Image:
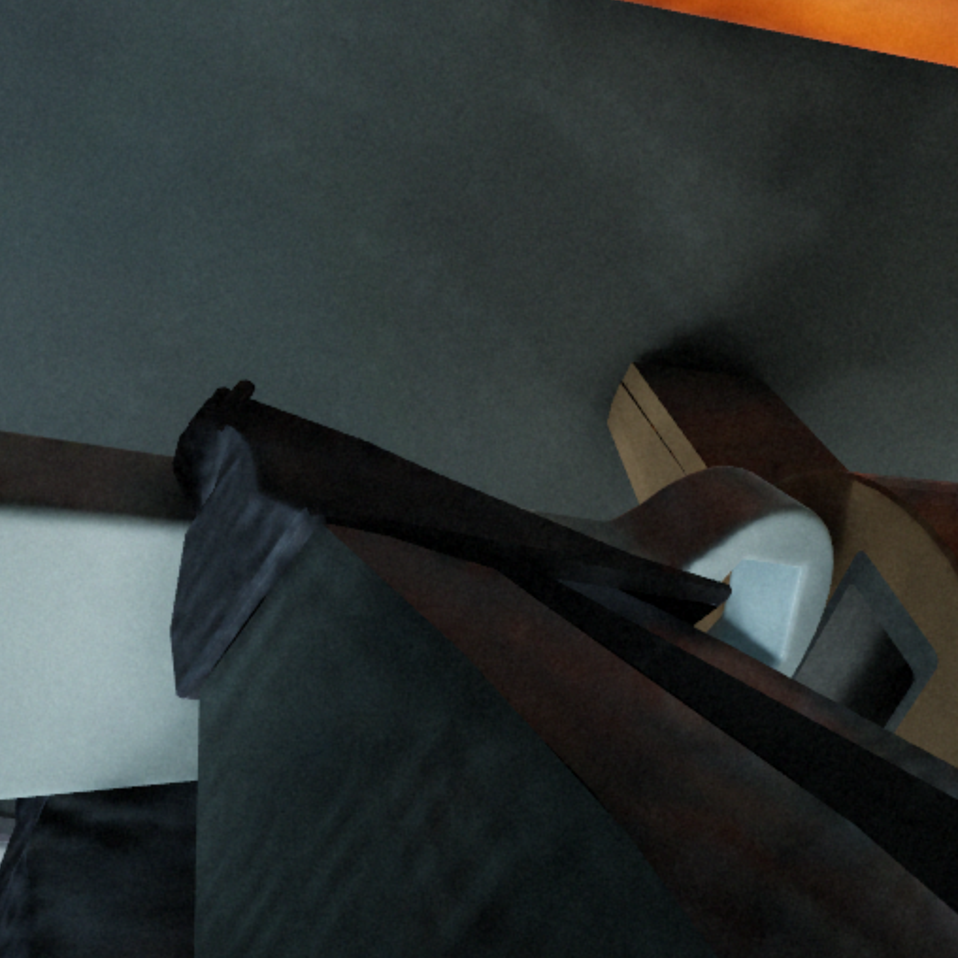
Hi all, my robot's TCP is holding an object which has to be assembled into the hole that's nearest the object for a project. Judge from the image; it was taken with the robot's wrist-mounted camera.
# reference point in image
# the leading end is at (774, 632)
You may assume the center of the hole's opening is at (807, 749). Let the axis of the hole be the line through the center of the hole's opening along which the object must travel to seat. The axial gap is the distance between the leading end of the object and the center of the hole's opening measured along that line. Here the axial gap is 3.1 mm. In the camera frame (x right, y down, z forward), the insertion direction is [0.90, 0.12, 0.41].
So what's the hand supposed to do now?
Swing the object's back end 26.7° away from the viewer, pivoting on its leading end. Turn it 12.6° clockwise, as seen from its back end. Move the object 0.014 m toward the bottom of the picture. Then push it straight in.
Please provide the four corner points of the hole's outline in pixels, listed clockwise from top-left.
(851, 580), (916, 676), (766, 908), (721, 806)
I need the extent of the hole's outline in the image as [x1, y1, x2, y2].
[721, 580, 916, 908]
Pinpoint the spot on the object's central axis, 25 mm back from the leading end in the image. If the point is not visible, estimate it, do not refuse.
(663, 630)
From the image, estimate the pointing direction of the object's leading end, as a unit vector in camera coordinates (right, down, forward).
[0.62, 0.20, 0.76]
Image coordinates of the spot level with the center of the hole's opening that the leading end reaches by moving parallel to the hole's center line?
(794, 632)
